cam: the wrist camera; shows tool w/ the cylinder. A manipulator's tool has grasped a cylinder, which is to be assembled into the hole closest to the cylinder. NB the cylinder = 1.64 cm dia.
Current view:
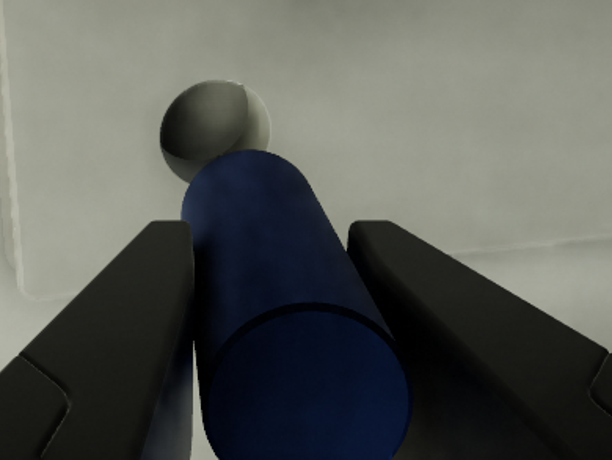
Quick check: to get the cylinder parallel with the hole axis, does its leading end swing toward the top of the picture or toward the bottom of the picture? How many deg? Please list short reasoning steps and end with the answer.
Leading end at (248, 214)
30 mm back along its center line: (278, 310)
If it were straight, that would be at (324, 325)
The difference has a component of 17.5 px toward the top of the picture
At about 9.78 px/mm, that's 17.5 / 9.78 = 1.8 mm
Its rear end leans asin(1.8 / 30) = 3° that way, so its leading end points toward the bottom of the picture
Answer: 3° up
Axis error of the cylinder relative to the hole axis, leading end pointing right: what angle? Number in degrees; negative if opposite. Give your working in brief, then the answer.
Leading end at (248, 214)
30 mm back along its center line: (278, 310)
If it were straight, that would be at (324, 325)
The difference has a component of 45.3 px left
At about 10.28 px/mm, that's 45.3 / 10.28 = 4.4 mm
Its rear end leans asin(4.4 / 30) = 8° that way, so its leading end points right
Answer: 8
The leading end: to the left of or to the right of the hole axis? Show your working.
Leading end at (248, 214), hole at (215, 134)
Gap along the axis ≈ 33.2 mm
Pushed straight in, it lands at (195, 137)
Its miss has a component of 20.0 px left
Scale that way ≈ 6.52 px/mm
Offset = 20.0 / 6.52 = 3.1 mm
Answer: left
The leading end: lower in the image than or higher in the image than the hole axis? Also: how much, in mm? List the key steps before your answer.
Leading end at (248, 214), hole at (215, 134)
Gap along the axis ≈ 33.2 mm
Pushed straight in, it lands at (195, 137)
Its miss has a component of 1.4 px toward the bottom of the picture
Scale that way ≈ 6.38 px/mm
Offset = 1.4 / 6.38 = 0.2 mm
Answer: 0.2 mm lower
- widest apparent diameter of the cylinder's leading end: 136 px
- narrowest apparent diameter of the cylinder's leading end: 129 px
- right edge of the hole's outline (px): (270, 131)
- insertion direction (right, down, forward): [-0.19, -0.23, 0.95]
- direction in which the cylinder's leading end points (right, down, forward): [-0.04, -0.18, 0.98]
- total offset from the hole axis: 3.1 mm
